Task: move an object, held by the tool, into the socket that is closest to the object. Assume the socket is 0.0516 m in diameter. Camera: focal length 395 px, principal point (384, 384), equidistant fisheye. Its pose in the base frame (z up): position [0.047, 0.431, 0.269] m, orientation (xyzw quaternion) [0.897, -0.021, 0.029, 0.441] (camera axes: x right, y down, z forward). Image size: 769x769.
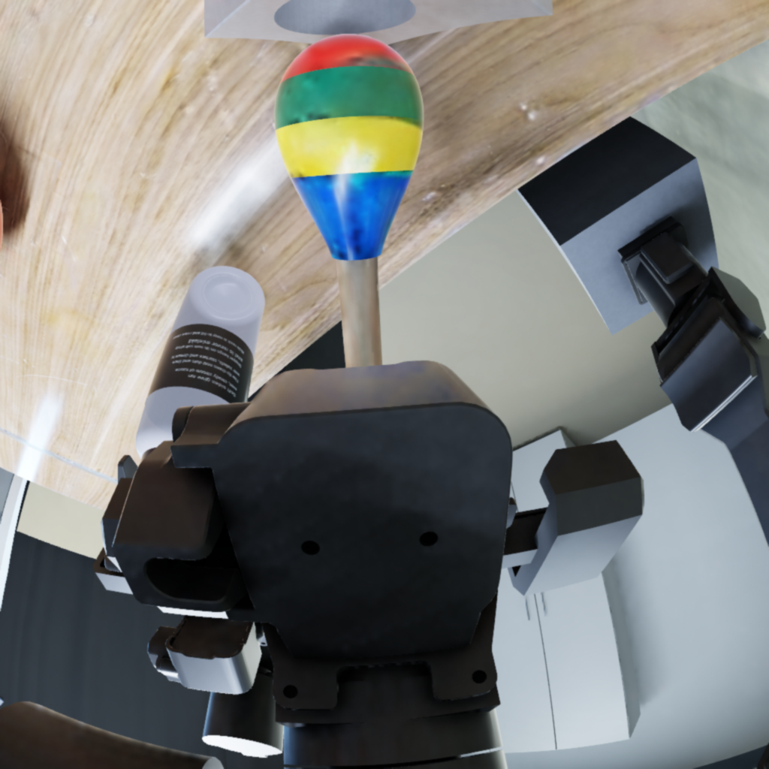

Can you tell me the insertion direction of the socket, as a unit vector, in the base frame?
[0.00, 0.93, -0.35]

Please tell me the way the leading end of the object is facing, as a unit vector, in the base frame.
[0.00, 0.94, -0.35]

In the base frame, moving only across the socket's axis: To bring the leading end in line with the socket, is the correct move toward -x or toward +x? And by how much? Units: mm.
+x, 0.2 mm

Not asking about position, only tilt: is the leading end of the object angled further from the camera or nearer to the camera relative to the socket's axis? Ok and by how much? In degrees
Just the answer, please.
0°

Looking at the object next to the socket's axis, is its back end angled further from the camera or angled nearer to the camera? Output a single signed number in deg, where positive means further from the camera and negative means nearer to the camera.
0

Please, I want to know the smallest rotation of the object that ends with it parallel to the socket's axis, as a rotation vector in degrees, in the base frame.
[0, 0, 0]

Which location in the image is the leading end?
(345, 36)

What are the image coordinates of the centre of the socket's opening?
(344, 14)

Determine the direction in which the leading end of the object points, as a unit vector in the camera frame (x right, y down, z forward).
[-0.04, -0.85, -0.53]

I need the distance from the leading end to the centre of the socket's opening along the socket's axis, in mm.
10.1 mm

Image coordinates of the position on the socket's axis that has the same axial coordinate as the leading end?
(345, 36)

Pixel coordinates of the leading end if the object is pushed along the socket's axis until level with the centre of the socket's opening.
(344, 14)
